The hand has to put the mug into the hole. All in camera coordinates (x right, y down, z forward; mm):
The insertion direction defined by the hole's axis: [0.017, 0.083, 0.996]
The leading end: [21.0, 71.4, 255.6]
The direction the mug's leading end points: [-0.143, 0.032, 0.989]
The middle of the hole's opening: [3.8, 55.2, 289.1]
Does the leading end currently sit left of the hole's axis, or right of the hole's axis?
Right
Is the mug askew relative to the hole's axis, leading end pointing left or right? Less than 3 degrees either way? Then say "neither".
Left
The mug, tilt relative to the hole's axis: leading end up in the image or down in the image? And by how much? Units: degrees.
Up, 3 degrees
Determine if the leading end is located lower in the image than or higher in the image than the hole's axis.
Lower
